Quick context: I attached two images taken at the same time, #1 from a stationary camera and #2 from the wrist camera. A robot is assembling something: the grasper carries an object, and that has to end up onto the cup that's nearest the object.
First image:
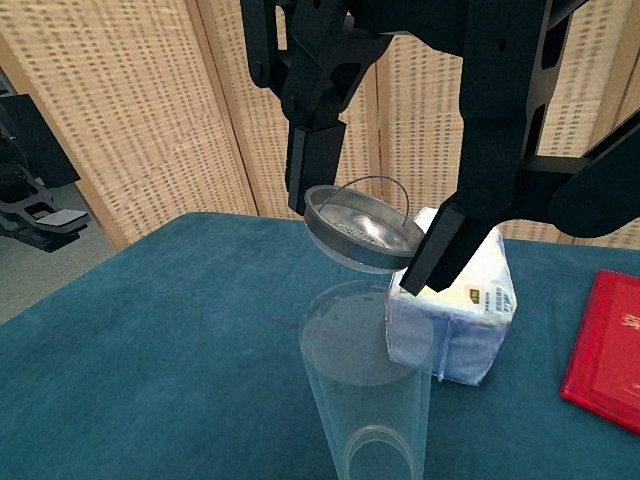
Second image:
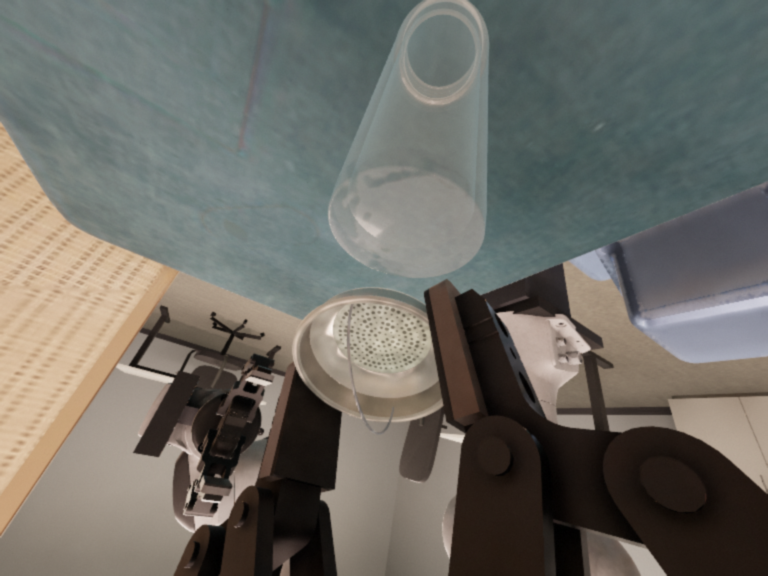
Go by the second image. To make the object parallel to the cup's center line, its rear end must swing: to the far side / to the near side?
Far side
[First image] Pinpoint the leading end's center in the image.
(353, 245)
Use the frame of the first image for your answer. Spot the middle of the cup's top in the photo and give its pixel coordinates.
(362, 322)
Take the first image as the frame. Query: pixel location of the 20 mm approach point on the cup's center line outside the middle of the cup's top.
(359, 293)
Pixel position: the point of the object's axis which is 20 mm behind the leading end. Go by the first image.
(373, 203)
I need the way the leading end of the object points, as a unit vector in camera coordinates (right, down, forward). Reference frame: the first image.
[-0.33, 0.82, 0.47]
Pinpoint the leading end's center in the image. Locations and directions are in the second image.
(381, 336)
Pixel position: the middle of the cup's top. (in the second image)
(402, 234)
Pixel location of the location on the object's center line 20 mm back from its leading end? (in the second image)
(370, 382)
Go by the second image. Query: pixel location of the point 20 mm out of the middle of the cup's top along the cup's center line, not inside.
(394, 273)
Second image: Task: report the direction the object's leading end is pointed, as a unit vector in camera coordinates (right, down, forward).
[0.14, -0.51, 0.85]
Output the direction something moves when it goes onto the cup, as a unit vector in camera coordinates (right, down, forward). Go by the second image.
[0.19, -0.84, 0.50]
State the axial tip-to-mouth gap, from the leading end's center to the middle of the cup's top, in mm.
46.6
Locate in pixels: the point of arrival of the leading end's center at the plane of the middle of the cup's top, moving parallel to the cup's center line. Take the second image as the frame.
(402, 235)
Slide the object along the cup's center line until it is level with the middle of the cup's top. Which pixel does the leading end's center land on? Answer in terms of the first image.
(361, 322)
